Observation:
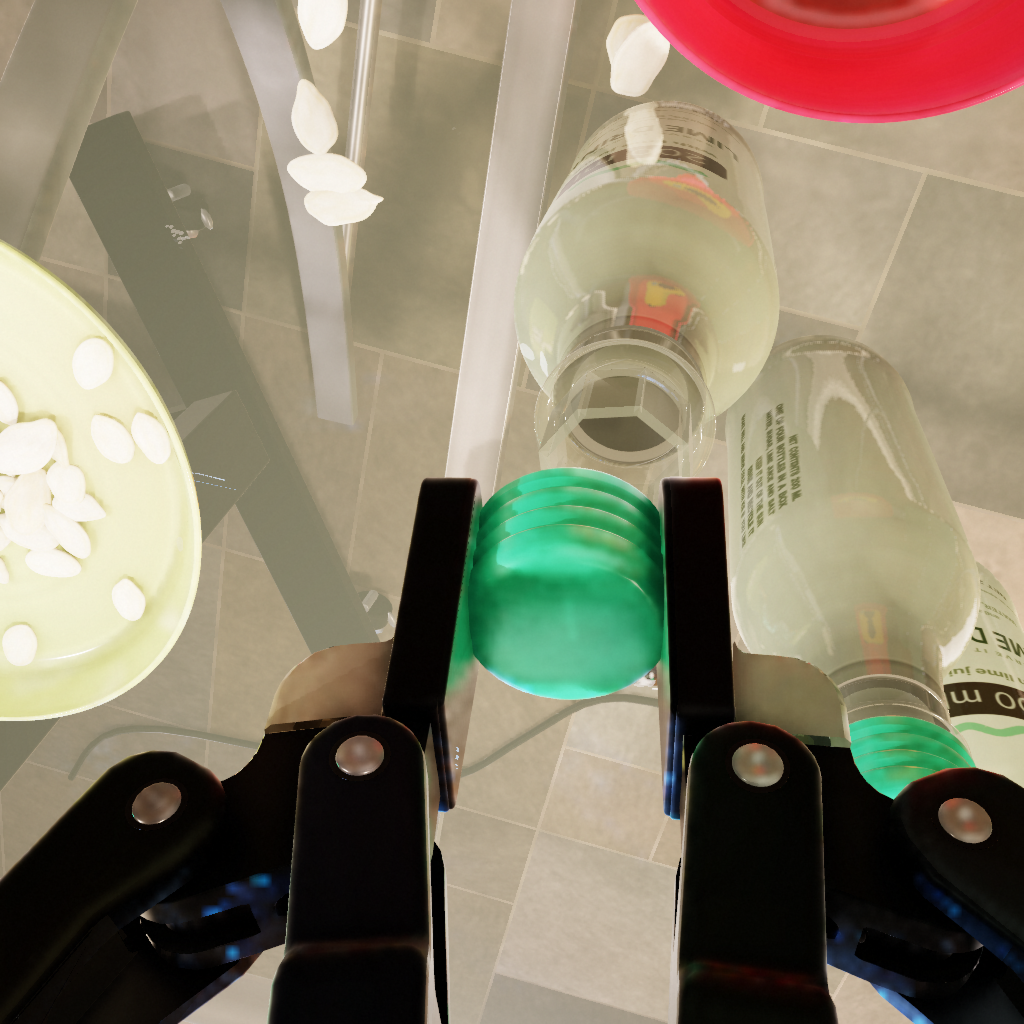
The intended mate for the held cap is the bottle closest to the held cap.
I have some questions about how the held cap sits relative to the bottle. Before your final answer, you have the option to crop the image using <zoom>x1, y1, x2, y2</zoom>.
<zoom>340, 310, 790, 760</zoom>
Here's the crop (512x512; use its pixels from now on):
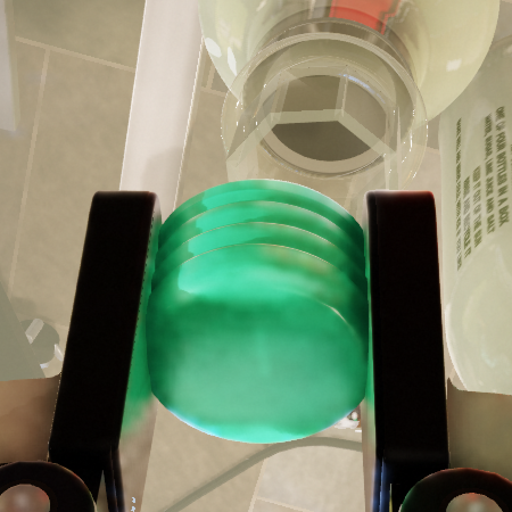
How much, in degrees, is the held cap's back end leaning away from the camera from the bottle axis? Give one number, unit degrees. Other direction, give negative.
+8.0
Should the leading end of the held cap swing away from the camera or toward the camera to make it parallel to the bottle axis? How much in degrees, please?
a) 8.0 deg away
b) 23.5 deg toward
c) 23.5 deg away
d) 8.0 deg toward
a
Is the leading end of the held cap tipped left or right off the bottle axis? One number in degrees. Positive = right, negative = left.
-6.1
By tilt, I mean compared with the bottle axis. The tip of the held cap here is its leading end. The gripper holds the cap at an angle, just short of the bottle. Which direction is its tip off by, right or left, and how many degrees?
Left, 6.1 degrees
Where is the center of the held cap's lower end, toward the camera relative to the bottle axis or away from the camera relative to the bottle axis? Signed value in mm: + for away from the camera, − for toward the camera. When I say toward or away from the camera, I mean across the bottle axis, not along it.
+10
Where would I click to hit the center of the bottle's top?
(312, 188)
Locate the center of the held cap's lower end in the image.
(261, 265)
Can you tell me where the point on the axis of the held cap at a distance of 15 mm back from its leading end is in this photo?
(257, 354)
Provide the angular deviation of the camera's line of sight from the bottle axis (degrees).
27.1 deg
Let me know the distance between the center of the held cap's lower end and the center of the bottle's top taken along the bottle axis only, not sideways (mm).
3 mm
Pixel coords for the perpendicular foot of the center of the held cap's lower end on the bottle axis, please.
(310, 199)
